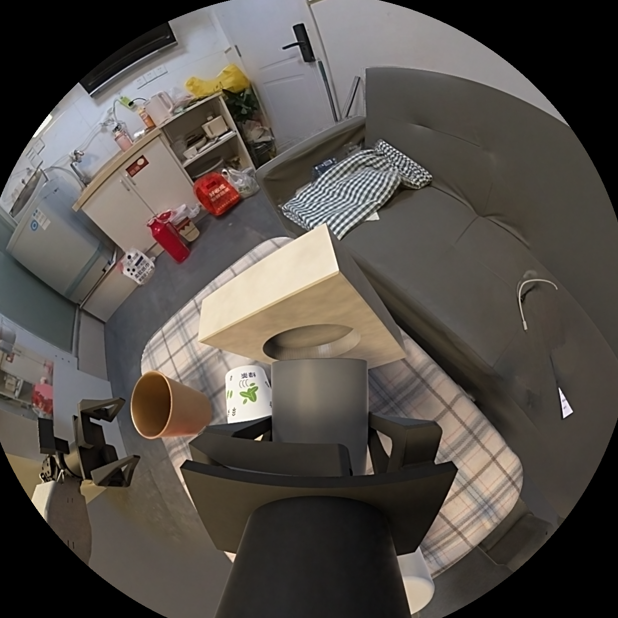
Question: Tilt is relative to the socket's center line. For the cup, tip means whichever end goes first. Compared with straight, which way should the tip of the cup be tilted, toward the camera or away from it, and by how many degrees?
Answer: Away from the camera, 11°

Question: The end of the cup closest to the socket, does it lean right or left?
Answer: It leans right.

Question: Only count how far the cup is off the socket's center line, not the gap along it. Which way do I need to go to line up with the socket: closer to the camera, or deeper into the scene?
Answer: Closer to the camera.

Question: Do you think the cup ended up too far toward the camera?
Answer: No

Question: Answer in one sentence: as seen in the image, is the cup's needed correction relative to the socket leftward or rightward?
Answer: Its needed correction is leftward.
